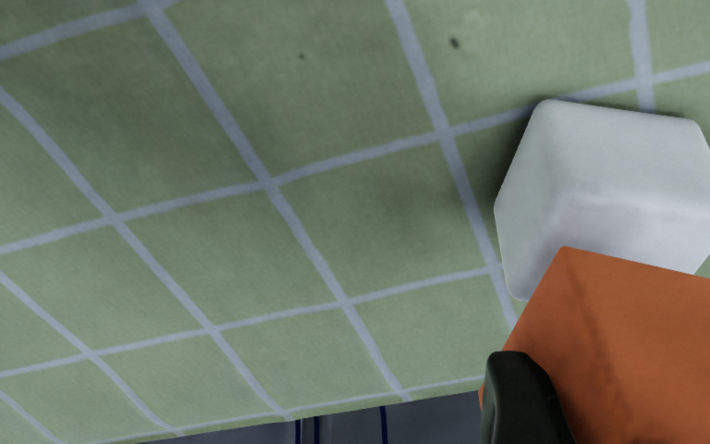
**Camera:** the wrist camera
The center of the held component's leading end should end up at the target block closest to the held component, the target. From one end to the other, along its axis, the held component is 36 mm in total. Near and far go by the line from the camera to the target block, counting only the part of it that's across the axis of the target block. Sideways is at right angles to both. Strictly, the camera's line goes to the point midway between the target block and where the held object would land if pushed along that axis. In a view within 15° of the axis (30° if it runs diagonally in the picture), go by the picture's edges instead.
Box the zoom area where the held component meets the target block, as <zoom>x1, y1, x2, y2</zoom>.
<zoom>280, 14, 710, 444</zoom>
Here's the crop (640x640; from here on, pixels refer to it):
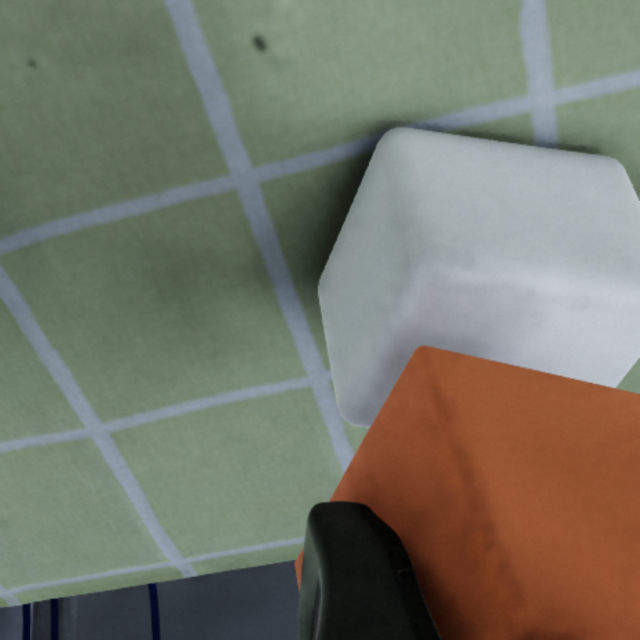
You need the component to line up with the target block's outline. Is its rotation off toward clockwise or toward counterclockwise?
It's off toward clockwise.
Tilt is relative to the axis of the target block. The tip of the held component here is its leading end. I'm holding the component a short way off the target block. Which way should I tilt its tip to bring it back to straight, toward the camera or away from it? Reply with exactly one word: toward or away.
toward
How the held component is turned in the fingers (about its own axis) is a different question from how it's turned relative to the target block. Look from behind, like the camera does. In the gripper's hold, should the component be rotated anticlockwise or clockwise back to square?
It should be rotated anticlockwise by 16 degrees.
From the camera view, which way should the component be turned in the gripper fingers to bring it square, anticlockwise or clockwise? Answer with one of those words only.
anticlockwise
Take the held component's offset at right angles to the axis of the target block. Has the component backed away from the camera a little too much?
No
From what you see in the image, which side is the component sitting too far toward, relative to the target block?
The left
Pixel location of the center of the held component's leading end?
(492, 488)
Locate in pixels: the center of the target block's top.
(503, 372)
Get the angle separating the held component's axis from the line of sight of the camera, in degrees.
49°
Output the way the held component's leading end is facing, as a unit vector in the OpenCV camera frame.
[-0.01, -0.61, 0.80]
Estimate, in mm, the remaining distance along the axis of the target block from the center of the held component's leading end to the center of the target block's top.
19 mm
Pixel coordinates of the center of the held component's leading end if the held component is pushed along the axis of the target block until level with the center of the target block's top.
(459, 360)
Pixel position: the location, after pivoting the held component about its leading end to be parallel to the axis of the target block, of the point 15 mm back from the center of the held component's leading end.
(523, 610)
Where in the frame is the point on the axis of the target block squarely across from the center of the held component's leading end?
(540, 499)
